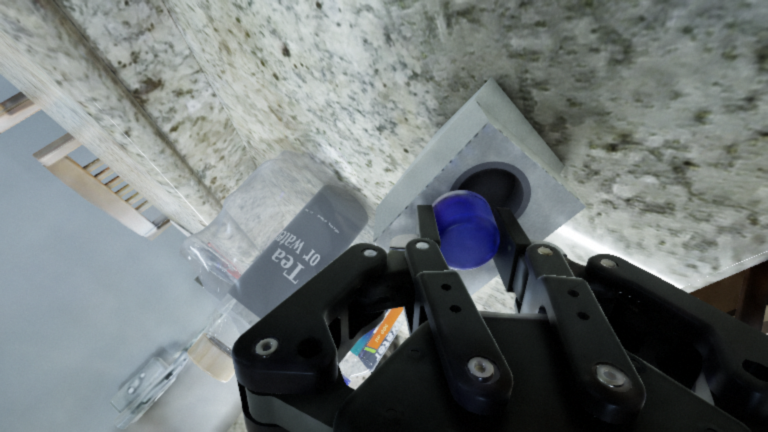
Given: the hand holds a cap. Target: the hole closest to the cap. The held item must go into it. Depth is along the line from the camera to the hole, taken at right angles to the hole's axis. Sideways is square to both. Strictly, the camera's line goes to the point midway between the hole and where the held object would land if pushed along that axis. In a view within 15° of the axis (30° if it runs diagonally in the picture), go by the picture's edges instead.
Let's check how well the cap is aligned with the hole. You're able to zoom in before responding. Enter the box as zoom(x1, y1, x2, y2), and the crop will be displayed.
zoom(320, 100, 550, 330)
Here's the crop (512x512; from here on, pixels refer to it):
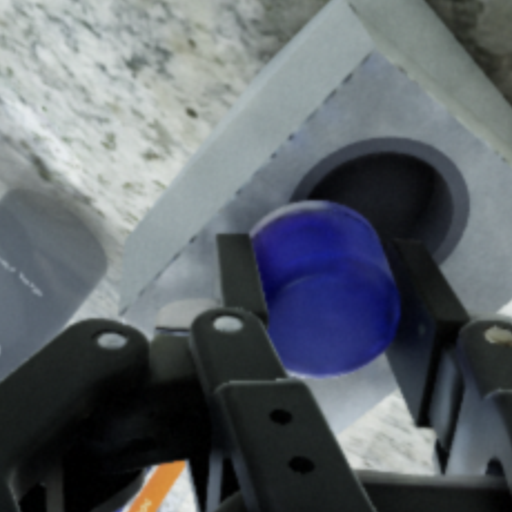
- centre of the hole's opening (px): (375, 220)
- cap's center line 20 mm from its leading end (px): (322, 316)
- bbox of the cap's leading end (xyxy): [238, 199, 381, 319]
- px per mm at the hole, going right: 4.8
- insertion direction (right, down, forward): [0.03, -0.54, 0.84]
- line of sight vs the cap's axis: 33°
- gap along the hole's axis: 3 mm
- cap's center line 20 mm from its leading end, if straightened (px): (323, 317)
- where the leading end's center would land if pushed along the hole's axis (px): (306, 253)
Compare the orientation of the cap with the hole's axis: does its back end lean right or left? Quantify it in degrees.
0°
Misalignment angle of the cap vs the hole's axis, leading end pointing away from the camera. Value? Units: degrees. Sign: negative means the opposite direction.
+1
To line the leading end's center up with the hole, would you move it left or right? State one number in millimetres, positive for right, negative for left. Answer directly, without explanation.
+16
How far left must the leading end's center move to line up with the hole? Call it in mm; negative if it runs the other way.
-16
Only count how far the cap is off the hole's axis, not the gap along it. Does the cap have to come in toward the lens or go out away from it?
in
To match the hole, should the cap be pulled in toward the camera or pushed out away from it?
Pulled in
